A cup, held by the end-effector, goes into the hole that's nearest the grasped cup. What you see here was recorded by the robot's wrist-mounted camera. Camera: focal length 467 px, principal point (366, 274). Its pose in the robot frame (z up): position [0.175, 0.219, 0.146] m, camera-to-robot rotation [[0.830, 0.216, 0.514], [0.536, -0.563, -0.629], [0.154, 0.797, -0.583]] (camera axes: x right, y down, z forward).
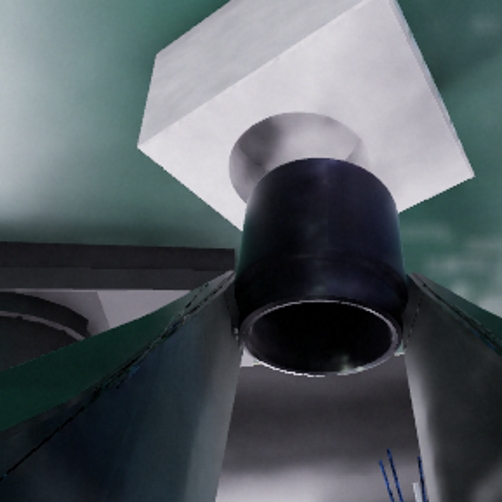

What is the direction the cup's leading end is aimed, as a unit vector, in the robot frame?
[0.09, 0.04, -1.00]
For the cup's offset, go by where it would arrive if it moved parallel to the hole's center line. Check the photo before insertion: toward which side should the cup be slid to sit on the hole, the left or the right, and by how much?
The left, 4.1 mm
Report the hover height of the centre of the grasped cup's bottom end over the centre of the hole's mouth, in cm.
1.96
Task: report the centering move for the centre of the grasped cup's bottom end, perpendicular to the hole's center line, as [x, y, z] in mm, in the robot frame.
[-1.7, -4.9, 0.0]
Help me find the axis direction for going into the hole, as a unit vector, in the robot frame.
[0.00, 0.00, -1.00]
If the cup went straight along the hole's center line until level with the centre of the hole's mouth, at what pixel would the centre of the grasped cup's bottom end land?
(316, 164)
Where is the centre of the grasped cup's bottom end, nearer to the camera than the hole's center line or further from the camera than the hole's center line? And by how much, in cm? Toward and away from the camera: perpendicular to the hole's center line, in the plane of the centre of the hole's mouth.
0.32 cm nearer
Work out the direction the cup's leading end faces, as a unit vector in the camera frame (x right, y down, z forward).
[-0.06, -0.80, 0.60]
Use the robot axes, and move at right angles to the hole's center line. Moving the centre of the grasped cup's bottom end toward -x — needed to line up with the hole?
Yes
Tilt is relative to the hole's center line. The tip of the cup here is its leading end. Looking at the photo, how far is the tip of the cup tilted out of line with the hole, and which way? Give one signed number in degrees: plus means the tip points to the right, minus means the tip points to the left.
6°
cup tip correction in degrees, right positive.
-6
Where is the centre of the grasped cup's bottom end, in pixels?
(323, 215)
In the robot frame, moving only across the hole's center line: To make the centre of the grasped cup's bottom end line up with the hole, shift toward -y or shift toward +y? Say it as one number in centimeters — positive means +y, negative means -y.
-0.49
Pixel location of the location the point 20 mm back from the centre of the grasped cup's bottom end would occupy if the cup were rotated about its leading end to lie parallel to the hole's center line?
(332, 279)
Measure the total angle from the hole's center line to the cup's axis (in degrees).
6
